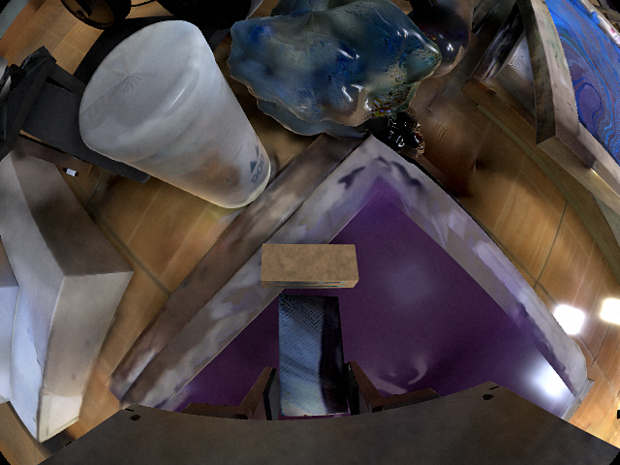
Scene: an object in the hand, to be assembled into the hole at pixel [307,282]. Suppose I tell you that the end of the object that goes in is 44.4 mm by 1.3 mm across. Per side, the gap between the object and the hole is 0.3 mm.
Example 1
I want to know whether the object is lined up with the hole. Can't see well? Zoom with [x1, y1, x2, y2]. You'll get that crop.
[220, 245, 440, 465]
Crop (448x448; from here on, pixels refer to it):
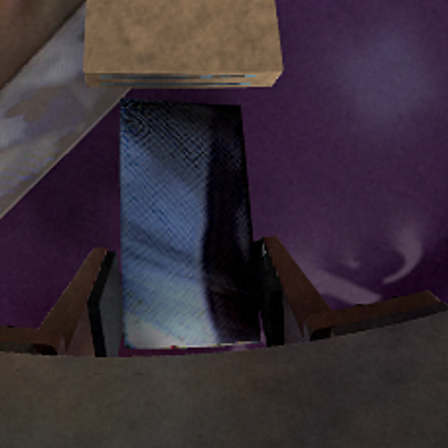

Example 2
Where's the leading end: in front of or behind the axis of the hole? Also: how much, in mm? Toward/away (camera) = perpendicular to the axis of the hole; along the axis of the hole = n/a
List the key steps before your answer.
Leading end at (181, 101), hole at (178, 77)
Gap along the axis ≈ 3.3 mm
Pushed straight in, it lands at (180, 92)
Its miss has a component of 15.5 px away from the viewer
Scale that way ≈ 0.91 px/mm
Offset = 15.5 / 0.91 = 17.0 mm
Final answer: Behind, 17.0 mm

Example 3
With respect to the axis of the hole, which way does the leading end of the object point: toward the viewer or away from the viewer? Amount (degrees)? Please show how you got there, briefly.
If it were straight, the object would be seen about 73° from end-on
It's seen about 59° from end-on
Its tail end leans 73 - 59 = 14° toward the viewer, so its leading end points away from the viewer
Final answer: Away, 14°

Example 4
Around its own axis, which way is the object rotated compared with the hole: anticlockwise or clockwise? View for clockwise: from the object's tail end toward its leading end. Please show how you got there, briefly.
Across its leading end, its midline runs from (119, 98) to (240, 102)
Matched to the hole, that would run from (119, 100) to (241, 100)
So it's rolled about 4° clockwise
Final answer: Clockwise

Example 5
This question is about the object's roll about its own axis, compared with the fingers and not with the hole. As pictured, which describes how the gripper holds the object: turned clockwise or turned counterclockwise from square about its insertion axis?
It's held turned clockwise from square.
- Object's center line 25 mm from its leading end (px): (184, 163)
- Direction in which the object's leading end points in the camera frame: [-0.05, -0.71, 0.70]
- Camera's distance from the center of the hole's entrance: 17.9 cm
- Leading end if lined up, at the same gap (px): (179, 86)
